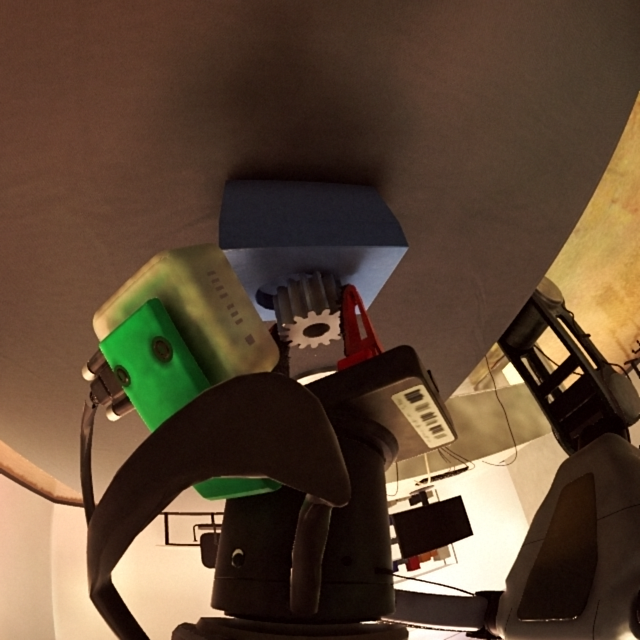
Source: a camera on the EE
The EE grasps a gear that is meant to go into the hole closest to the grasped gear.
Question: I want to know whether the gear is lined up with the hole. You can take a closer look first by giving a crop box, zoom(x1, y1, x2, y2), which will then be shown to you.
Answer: zoom(200, 210, 370, 380)
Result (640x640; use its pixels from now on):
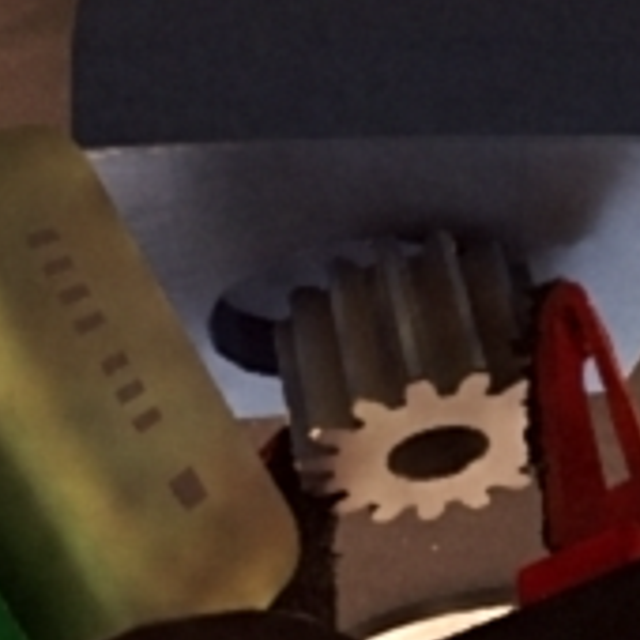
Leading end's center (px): (406, 317)
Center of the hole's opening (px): (343, 316)
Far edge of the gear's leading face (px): (416, 388)
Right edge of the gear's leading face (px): (537, 292)
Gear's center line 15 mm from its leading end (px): (425, 396)
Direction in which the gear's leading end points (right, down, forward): [-0.20, -0.84, 0.51]
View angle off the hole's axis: 60°
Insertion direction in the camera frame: [-0.18, -0.89, 0.41]
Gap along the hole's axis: 3.9 mm
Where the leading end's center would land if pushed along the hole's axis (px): (403, 296)
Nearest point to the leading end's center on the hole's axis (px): (346, 337)

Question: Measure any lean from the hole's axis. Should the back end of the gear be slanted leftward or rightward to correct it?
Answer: It should be slanted leftward.

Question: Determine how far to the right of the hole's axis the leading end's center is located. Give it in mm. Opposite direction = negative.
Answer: 10.0

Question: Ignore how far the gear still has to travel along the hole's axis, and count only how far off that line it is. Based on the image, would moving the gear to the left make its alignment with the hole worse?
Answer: No

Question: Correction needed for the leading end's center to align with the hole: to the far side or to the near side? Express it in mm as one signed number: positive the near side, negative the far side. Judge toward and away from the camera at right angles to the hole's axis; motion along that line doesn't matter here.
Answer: -3.1

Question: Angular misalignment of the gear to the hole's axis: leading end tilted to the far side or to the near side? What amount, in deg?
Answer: 6° to the far side
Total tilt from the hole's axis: 7°
